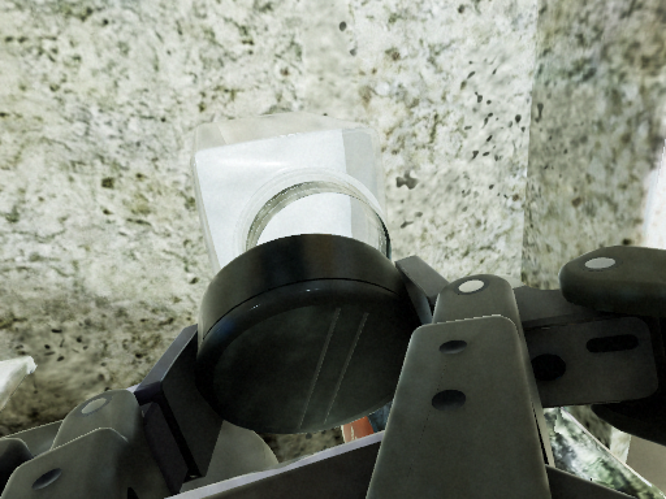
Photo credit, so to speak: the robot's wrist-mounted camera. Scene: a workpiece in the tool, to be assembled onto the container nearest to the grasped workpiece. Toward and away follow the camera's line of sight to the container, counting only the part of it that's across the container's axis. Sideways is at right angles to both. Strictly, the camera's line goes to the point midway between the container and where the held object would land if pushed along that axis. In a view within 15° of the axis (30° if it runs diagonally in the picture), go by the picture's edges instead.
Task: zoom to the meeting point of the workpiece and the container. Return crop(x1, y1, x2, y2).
crop(160, 90, 510, 440)
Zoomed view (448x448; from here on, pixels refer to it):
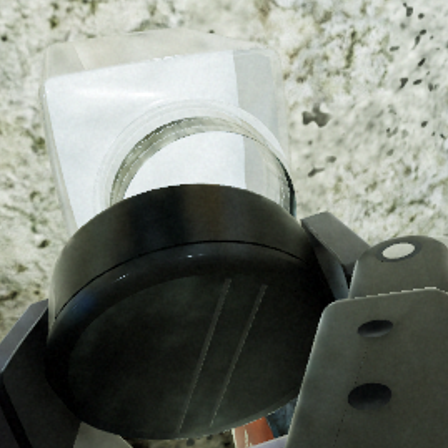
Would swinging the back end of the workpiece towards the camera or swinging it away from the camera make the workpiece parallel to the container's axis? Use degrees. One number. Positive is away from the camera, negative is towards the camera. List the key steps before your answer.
Leading end at (185, 286)
10 mm back along its center line: (192, 323)
If it were straight, that would be at (196, 310)
The difference has a component of 10.6 px away from the camera
At about 4.3 px/mm, that's 10.6 / 4.3 = 2.5 mm
Its back end leans asin(2.5 / 10) = 14° that way, so its leading end points towards the camera
=> -14
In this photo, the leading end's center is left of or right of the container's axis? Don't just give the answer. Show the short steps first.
Leading end at (185, 286), container at (211, 221)
Gap along the axis ≈ 23.0 mm
Pushed straight on, it lands at (165, 243)
Its miss has a component of 50.7 px left
Scale that way ≈ 4.03 px/mm
Offset = 50.7 / 4.03 = 12.6 mm
=> left
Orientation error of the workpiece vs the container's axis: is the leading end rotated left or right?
right
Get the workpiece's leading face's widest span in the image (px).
265
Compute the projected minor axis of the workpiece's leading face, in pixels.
180
